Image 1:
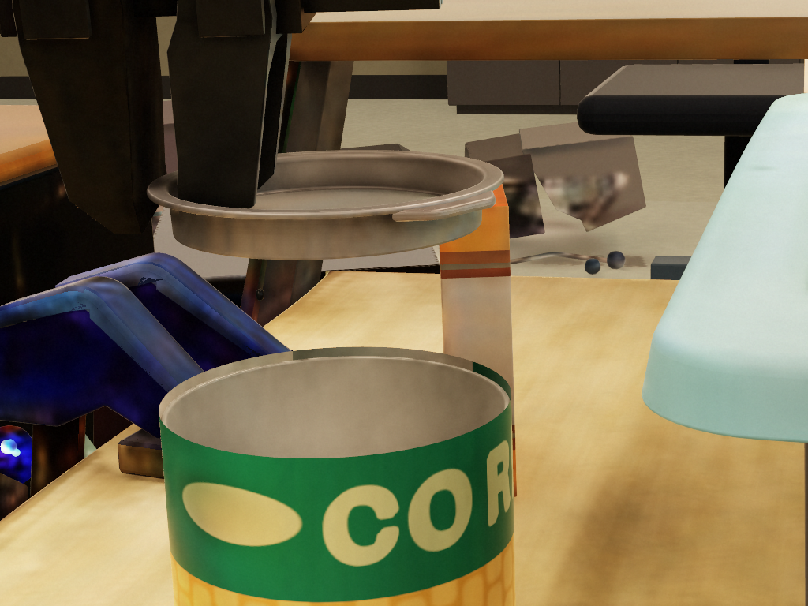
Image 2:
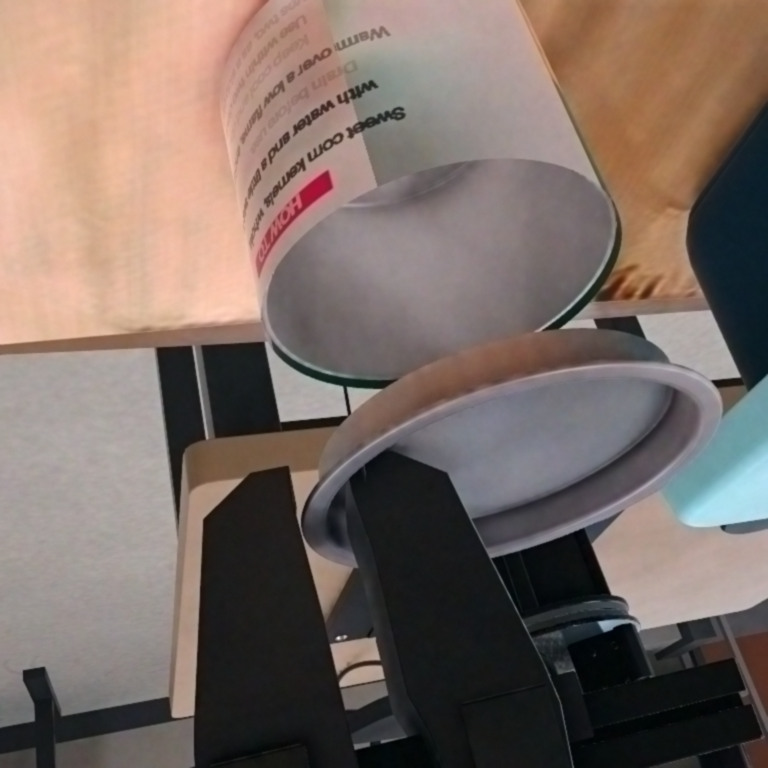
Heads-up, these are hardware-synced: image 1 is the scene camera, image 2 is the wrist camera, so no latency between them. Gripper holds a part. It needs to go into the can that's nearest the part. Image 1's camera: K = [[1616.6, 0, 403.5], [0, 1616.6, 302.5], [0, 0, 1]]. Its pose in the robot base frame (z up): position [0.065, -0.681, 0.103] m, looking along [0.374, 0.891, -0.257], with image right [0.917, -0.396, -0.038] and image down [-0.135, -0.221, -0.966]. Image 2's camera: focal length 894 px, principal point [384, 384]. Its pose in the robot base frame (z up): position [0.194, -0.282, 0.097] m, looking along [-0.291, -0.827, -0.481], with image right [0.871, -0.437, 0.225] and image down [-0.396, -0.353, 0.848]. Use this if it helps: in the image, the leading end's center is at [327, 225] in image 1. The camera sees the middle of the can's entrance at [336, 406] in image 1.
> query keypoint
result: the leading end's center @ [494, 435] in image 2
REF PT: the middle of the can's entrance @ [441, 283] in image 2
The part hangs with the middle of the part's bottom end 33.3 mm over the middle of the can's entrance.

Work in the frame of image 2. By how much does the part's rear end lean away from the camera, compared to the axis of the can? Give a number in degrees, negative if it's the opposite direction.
-0.5
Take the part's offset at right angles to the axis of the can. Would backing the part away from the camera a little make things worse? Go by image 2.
No
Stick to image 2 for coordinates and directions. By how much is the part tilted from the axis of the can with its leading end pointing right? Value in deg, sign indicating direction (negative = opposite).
-0.5
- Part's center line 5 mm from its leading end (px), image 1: [326, 198]
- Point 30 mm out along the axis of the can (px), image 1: [328, 249]
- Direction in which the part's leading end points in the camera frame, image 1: [0.03, 0.97, 0.25]
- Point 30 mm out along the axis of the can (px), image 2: [488, 430]
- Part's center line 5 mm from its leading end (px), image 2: [503, 463]
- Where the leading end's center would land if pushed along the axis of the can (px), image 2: [439, 267]
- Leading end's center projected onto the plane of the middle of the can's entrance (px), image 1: [335, 398]
